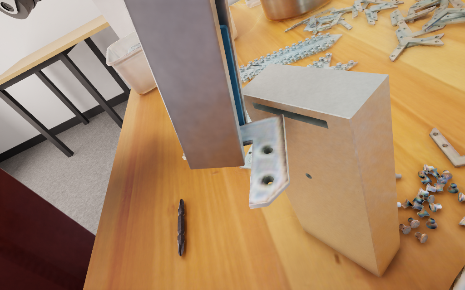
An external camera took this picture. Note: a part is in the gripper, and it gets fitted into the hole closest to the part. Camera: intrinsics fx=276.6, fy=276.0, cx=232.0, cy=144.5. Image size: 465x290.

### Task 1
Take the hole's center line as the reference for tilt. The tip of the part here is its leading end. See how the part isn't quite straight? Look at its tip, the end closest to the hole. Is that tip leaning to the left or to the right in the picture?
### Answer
Right

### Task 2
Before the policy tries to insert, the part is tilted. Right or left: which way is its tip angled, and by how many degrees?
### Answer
Right, 4 degrees
